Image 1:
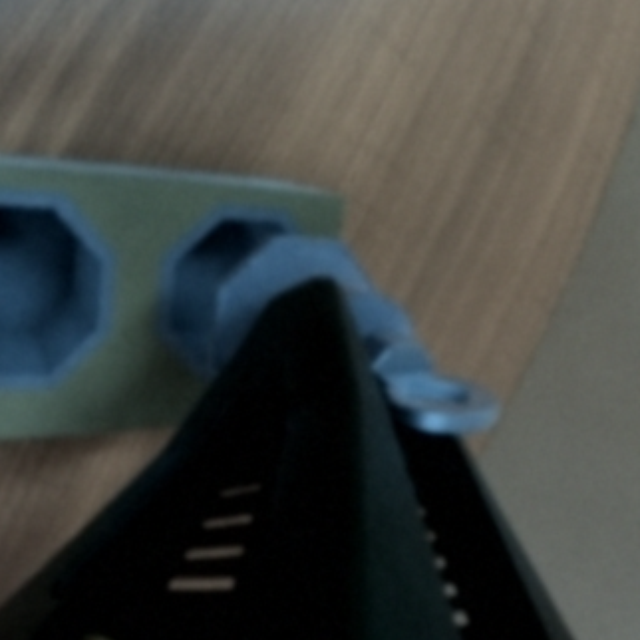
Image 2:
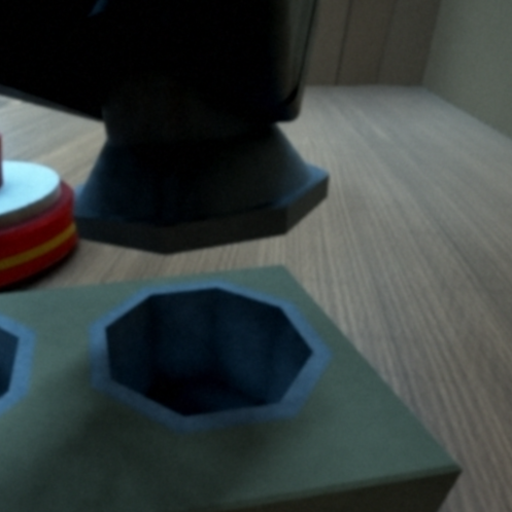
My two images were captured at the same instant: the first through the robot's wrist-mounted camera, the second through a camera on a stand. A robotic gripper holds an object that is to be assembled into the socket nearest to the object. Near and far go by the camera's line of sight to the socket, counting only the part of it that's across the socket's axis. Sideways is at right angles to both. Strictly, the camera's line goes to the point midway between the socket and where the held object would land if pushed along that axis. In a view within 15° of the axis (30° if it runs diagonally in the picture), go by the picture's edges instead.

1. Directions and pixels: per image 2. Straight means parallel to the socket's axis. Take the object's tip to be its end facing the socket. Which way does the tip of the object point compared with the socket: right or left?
Right
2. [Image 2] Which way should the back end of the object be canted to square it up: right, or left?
It should be canted right.
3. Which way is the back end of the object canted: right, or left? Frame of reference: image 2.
It's canted left.
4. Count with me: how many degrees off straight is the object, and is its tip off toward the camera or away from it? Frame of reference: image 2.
2 degrees, toward the camera.
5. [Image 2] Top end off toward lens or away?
away
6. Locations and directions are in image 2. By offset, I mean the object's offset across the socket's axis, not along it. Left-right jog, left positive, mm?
-2.3 mm
